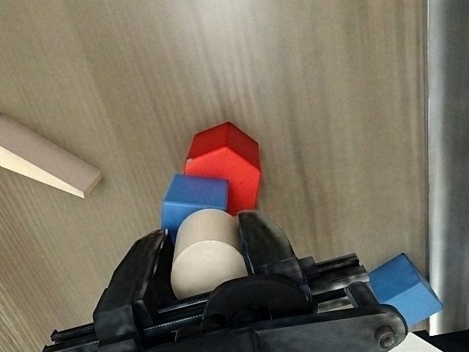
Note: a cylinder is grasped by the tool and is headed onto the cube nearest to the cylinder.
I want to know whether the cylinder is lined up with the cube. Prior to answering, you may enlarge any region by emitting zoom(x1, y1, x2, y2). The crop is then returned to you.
zoom(130, 160, 310, 340)
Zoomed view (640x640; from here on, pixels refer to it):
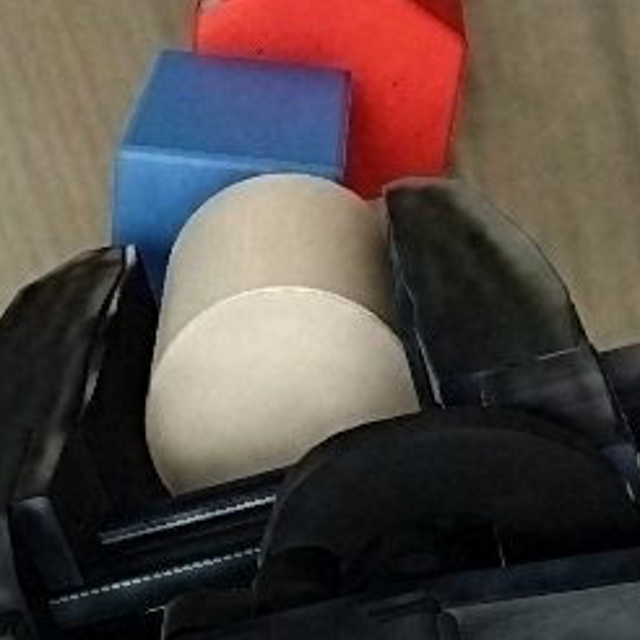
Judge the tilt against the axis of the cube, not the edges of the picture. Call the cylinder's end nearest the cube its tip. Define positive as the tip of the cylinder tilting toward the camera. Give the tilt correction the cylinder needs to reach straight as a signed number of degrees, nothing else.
8
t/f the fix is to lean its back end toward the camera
false
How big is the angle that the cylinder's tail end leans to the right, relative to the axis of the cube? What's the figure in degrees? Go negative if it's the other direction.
4
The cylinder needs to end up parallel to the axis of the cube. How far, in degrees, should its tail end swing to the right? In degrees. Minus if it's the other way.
-4
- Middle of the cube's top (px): [219, 264]
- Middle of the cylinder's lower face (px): [283, 283]
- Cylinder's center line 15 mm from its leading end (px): [282, 347]
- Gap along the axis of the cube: 0.33 cm
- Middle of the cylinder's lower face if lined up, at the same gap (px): [215, 279]
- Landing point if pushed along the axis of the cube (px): [285, 268]
